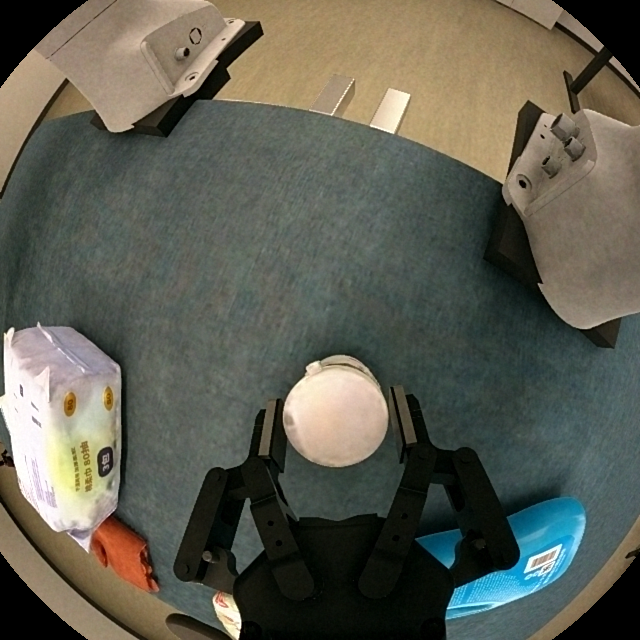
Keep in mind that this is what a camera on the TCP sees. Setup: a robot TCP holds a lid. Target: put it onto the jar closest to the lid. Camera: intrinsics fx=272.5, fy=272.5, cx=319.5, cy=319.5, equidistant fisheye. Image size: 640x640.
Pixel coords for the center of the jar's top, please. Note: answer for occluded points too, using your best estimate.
[338, 404]
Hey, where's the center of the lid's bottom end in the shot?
[336, 413]
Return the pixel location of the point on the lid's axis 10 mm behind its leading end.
[335, 419]
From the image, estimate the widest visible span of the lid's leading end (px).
97
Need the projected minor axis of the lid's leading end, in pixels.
91
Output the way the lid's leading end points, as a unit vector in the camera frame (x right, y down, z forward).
[0.11, 0.04, 0.99]
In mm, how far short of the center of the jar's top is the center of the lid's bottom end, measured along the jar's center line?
9.4 mm
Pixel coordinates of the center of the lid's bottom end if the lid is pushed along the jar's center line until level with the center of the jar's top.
[336, 408]
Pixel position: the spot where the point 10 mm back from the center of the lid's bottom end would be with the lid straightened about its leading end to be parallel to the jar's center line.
[336, 419]
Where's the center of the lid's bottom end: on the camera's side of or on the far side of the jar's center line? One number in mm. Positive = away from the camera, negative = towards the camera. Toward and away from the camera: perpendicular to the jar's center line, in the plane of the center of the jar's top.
2.5
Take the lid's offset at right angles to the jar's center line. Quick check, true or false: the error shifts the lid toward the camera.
False
